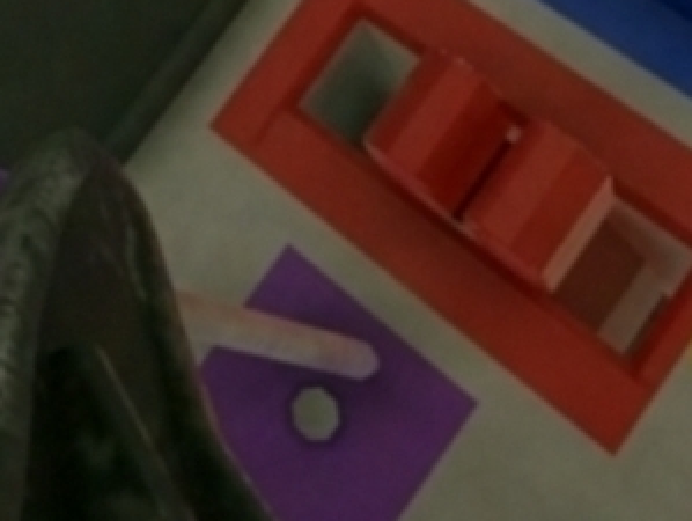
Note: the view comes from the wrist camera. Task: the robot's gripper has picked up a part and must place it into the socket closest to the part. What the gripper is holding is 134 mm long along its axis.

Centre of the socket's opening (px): (312, 414)
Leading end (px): (370, 362)
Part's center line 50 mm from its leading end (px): (198, 317)

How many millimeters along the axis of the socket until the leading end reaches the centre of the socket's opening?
Unclear from nearly end-on: about 0 to 13 mm. A look from the side would help.
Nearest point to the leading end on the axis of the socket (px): (308, 414)
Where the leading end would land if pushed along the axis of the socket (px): (373, 363)

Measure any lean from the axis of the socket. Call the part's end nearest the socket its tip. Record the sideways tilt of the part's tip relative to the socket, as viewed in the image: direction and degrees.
Right, 16°

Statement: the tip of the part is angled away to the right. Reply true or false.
true

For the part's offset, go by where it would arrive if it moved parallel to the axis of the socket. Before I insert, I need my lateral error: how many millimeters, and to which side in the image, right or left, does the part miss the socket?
9.7 mm, right

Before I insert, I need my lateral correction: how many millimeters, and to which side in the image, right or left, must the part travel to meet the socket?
9.7 mm, left

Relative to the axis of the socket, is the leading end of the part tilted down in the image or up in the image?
Down

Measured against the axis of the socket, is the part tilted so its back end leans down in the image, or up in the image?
Up

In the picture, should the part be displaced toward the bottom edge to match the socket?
Yes
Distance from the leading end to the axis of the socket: 11.8 mm
